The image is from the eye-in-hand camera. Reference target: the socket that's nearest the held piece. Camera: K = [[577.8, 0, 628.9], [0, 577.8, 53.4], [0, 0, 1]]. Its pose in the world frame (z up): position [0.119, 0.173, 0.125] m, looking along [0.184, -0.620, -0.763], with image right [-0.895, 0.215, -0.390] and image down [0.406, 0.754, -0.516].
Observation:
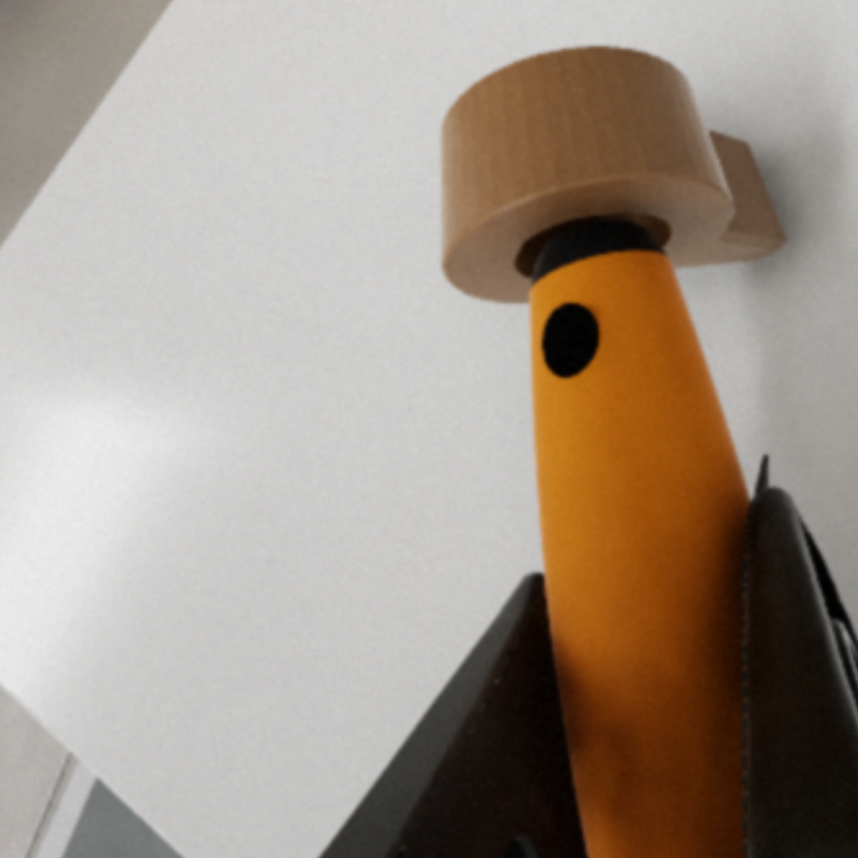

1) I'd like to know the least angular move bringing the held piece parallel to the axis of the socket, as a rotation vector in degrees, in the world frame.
[0, 0, 0]
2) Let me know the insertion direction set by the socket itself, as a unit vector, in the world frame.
[0.00, -1.00, 0.00]
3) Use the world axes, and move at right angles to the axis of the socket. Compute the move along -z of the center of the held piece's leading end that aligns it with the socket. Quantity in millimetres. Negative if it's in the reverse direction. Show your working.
Move right ≈ -0.2 mm, along [-0.93, 0.00, -0.38]
Move farther from the camera ≈ 7.4 mm, along [0.38, 0.00, -0.93]
z: -0.2 × -0.38 + 7.4 × -0.93 = -6.8 mm
So: 6.8
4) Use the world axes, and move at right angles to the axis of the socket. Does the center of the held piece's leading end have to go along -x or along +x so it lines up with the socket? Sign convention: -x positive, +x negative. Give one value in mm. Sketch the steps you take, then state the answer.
Move right ≈ -0.2 mm, along [-0.93, 0.00, -0.38]
Move farther from the camera ≈ 7.4 mm, along [0.38, 0.00, -0.93]
x: -0.2 × -0.93 + 7.4 × 0.38 = 3.0 mm
So: -3.0
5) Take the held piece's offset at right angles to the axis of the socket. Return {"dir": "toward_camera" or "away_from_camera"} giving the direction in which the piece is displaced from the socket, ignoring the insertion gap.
{"dir": "toward_camera"}
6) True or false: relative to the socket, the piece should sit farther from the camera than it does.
True
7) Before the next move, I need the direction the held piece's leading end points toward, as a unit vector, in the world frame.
[0.00, -1.00, 0.01]
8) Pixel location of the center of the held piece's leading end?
x=594, y=242
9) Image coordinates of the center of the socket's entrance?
x=594, y=250
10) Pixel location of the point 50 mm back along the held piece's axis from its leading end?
x=678, y=681
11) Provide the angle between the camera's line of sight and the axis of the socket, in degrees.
69°
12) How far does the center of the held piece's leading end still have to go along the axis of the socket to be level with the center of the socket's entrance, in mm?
1.5 mm
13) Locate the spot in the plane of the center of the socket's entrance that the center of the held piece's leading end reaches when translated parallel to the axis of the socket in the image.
x=592, y=233
